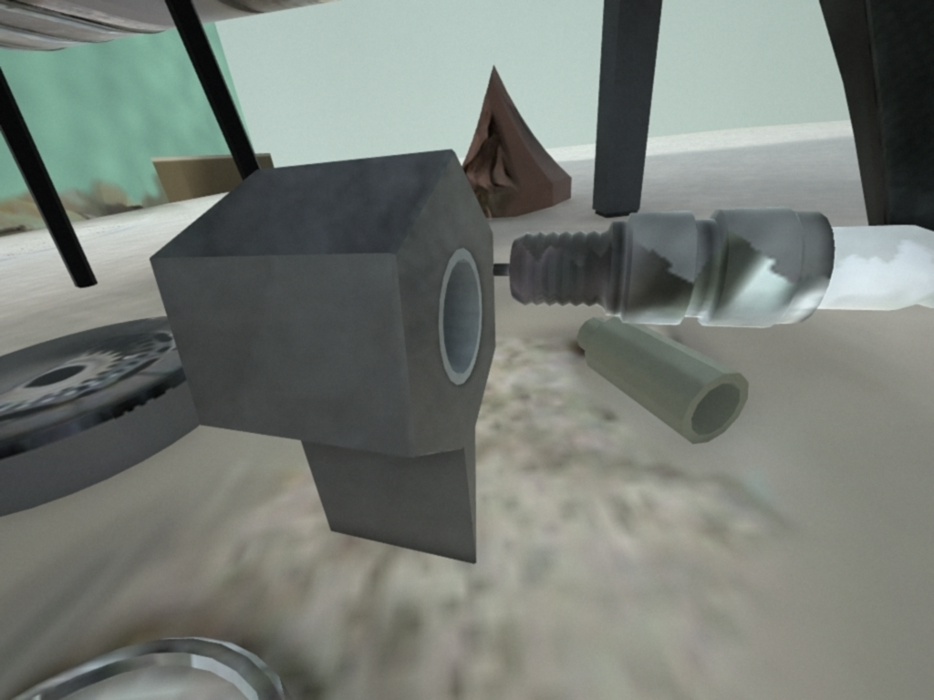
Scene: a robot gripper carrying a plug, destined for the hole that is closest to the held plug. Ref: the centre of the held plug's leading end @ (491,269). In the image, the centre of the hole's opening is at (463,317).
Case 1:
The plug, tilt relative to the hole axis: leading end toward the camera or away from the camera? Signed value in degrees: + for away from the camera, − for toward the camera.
-0.2

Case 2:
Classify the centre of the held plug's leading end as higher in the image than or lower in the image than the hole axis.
higher

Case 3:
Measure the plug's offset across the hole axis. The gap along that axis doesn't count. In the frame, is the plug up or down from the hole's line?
It's up from the line in the frame.

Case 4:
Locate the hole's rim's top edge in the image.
(464,258)

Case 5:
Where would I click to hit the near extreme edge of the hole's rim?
(443,321)

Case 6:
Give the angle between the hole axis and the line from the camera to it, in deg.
71.9 deg

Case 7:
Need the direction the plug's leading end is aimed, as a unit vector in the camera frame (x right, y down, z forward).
[-0.95, -0.06, 0.30]

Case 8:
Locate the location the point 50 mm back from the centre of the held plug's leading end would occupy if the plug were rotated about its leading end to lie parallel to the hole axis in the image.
(813,267)

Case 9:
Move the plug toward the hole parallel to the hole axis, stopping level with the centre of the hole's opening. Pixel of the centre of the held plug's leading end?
(466,269)

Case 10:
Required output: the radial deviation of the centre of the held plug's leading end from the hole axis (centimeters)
0.9 cm
